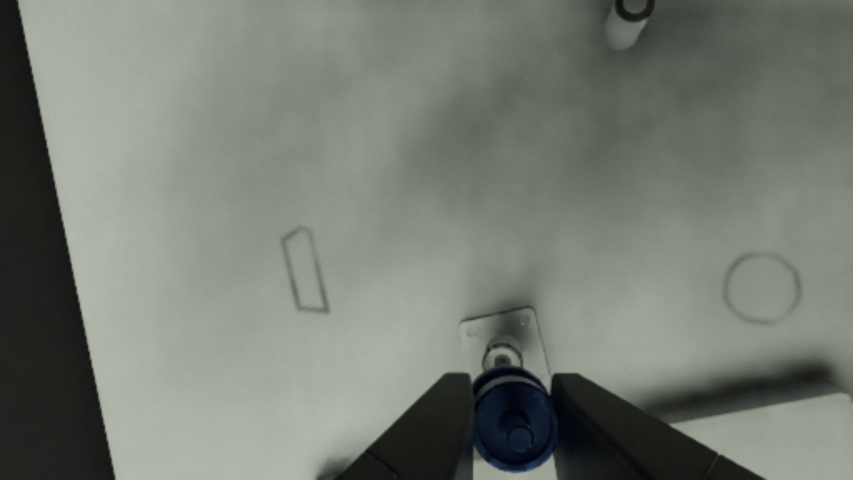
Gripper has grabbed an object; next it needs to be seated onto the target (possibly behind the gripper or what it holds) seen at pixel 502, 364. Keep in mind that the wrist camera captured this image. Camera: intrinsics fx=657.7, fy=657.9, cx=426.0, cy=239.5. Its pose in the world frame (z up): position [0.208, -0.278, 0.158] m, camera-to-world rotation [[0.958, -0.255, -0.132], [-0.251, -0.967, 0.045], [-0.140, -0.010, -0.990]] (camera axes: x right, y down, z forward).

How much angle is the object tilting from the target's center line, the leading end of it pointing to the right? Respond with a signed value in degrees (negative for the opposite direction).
-5.9
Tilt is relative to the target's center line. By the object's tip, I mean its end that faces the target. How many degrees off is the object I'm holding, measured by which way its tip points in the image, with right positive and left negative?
-5.9°
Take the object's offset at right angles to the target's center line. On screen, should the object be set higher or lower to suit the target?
higher
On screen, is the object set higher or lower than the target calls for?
lower
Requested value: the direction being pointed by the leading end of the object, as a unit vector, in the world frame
[-0.11, -0.03, -0.99]
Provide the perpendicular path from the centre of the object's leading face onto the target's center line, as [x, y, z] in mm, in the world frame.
[-0.4, 3.7, 0.0]
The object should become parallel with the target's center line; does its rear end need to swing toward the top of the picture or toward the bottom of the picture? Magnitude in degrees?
3.0° down
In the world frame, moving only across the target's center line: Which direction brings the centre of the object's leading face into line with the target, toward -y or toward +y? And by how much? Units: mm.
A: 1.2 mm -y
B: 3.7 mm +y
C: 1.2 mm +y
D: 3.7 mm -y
B
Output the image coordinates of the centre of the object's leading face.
[506, 407]
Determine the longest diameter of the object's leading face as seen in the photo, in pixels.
87
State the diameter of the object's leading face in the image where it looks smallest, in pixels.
85
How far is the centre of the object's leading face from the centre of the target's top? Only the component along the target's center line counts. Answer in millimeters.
Hard to tell when looking along the axis: about 17 to 31 mm. A look from the side would help.
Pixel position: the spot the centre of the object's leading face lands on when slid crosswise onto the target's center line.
[499, 387]
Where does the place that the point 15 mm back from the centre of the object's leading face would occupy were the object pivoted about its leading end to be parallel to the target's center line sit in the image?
[505, 432]
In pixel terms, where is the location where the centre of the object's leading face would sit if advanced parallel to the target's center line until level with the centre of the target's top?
[508, 381]
